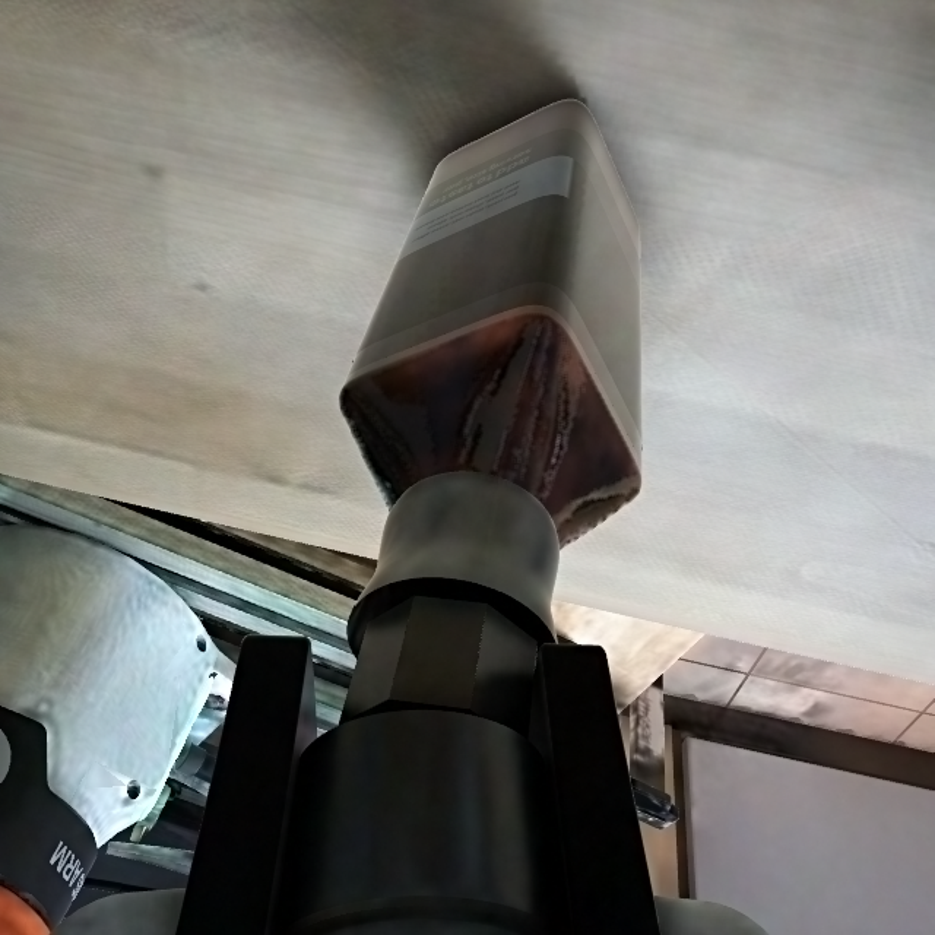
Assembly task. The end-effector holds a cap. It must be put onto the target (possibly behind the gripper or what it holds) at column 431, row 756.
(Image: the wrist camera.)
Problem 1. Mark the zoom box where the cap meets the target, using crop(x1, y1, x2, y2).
crop(230, 545, 620, 935)
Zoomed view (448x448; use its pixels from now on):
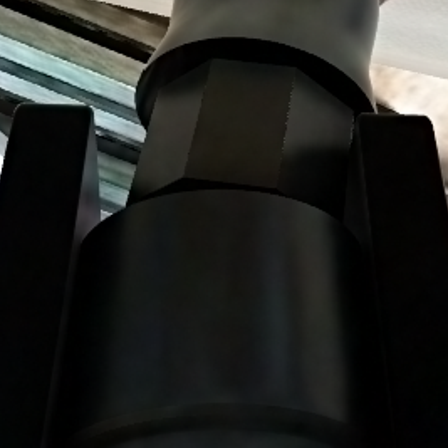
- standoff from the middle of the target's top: 0.4 cm
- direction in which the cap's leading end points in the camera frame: [-0.02, -0.66, 0.75]
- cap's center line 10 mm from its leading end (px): (219, 380)
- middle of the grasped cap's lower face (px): (222, 270)
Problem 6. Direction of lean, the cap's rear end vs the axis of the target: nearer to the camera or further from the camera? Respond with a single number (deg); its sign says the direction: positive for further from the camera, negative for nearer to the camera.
-1
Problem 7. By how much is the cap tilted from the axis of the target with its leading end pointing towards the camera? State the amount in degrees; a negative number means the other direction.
-1
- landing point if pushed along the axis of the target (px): (229, 230)
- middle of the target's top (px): (232, 243)
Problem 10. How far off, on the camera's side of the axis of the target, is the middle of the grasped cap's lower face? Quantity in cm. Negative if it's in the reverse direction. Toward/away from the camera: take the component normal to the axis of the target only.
0.2
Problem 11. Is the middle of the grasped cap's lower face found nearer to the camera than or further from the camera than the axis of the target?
nearer
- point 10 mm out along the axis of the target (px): (212, 344)
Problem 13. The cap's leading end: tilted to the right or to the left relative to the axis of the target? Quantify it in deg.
10° left
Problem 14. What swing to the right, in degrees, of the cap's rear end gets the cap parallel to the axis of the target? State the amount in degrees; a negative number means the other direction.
-10
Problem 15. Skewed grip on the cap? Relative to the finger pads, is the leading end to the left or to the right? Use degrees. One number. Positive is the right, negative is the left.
0
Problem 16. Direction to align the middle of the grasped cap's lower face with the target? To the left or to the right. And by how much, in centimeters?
0.0 cm
